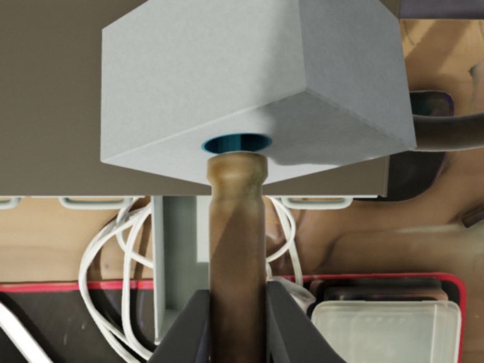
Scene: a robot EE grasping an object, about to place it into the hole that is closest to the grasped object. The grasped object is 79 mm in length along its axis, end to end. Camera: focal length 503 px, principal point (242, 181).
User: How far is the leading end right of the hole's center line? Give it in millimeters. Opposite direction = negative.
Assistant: -0.1
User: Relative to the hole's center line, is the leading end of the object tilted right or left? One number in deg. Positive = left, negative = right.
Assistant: -1
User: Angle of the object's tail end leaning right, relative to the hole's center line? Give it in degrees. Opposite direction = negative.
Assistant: -1
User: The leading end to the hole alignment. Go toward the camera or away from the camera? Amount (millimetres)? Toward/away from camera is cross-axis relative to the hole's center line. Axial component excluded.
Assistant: away, 2.9 mm
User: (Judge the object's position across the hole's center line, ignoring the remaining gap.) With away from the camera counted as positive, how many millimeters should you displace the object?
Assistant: 2.9 mm
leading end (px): (236, 156)
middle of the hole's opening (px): (236, 144)
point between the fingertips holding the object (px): (237, 307)
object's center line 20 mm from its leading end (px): (240, 240)
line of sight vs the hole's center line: 72 degrees
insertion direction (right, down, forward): [-0.05, -0.97, 0.24]
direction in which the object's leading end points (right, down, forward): [-0.04, -0.97, 0.22]
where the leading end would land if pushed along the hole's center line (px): (236, 141)
